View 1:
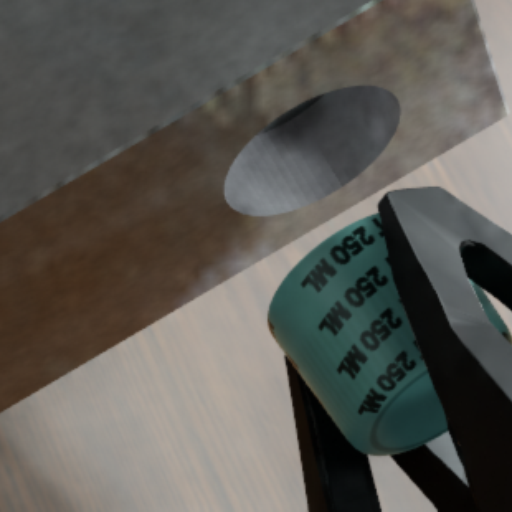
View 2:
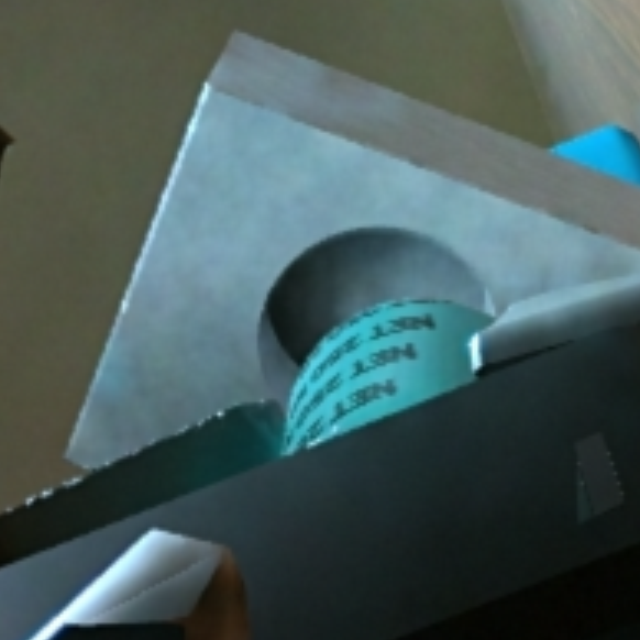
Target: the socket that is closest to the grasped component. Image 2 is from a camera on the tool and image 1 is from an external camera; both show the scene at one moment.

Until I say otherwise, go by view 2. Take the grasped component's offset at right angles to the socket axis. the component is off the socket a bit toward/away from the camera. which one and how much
away, 1.0 mm

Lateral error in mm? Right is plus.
5.3 mm

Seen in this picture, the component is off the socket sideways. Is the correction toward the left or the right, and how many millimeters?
Toward the left, 5.3 mm

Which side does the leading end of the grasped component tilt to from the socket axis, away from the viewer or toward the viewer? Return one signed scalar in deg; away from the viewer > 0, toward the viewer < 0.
1

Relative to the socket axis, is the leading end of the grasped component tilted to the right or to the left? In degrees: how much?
4 degrees right

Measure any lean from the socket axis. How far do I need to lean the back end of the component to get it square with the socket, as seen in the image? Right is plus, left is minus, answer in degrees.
4°
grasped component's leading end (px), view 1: (349,270)
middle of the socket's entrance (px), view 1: (313,152)
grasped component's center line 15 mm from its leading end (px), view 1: (396,338)
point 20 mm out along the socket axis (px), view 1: (368,242)
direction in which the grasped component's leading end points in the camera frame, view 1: [-0.52, -0.71, 0.48]
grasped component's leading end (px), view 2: (424,419)
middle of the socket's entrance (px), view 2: (378,340)
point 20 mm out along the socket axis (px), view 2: (381,407)
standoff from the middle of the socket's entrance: 22.1 mm
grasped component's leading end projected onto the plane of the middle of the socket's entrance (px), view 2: (415,344)
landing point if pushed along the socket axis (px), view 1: (288,170)

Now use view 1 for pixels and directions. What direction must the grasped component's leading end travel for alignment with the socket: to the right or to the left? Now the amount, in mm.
5.2 mm right
